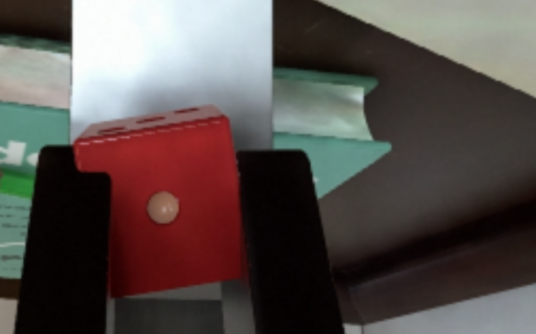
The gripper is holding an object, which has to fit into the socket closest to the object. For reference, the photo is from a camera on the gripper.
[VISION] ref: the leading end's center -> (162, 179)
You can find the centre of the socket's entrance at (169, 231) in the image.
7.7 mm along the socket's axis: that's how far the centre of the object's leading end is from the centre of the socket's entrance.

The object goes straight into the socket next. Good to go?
Not yet. Turn the object 10 degrees clockwise, as seen from its back end. Shift the object 0.9 mm right and 7.6 mm down in the image. Then push it straight in.
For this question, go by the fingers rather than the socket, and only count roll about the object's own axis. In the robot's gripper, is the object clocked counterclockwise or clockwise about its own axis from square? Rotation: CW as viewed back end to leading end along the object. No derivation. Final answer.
Counterclockwise
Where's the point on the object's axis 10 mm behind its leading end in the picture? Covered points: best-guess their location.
(162, 197)
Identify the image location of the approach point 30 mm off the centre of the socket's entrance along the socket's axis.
(176, 325)
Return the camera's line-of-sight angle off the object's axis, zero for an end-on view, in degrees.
10 degrees
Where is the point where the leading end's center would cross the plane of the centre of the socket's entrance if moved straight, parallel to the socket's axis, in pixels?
(161, 168)
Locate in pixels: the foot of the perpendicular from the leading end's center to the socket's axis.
(170, 249)
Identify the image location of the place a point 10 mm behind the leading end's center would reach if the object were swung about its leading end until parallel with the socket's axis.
(162, 197)
